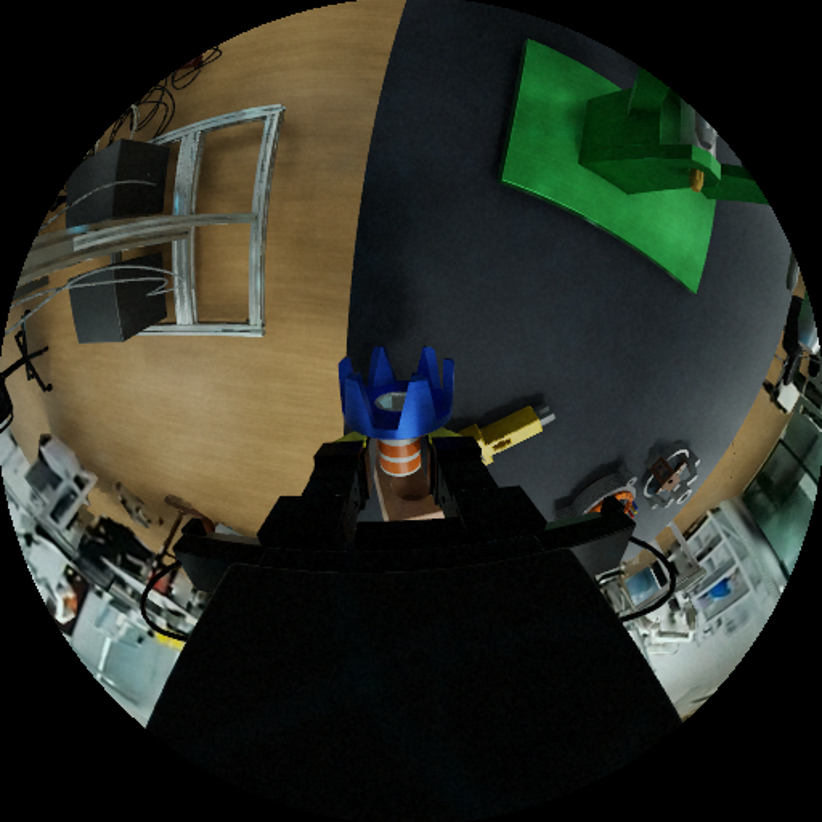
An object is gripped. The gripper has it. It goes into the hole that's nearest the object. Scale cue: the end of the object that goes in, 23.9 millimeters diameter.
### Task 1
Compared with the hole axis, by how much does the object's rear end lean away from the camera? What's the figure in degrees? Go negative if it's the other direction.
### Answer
6
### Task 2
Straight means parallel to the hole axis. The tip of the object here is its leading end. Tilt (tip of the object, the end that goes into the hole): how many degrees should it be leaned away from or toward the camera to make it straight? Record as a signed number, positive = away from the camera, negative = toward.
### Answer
6°
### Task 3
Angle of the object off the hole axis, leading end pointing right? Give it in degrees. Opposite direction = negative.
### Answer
0
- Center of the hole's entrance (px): (412, 484)
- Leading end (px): (400, 463)
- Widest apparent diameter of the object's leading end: 40 px
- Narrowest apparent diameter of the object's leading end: 25 px
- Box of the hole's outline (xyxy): [390, 468, 434, 500]
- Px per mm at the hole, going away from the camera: 1.1
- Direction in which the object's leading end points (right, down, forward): [0.02, 0.89, 0.46]
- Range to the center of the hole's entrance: 18.7 cm
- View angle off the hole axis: 42 deg
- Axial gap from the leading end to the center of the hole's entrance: 21.0 mm
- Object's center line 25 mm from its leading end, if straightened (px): (398, 430)
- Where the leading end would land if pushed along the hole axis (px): (401, 486)
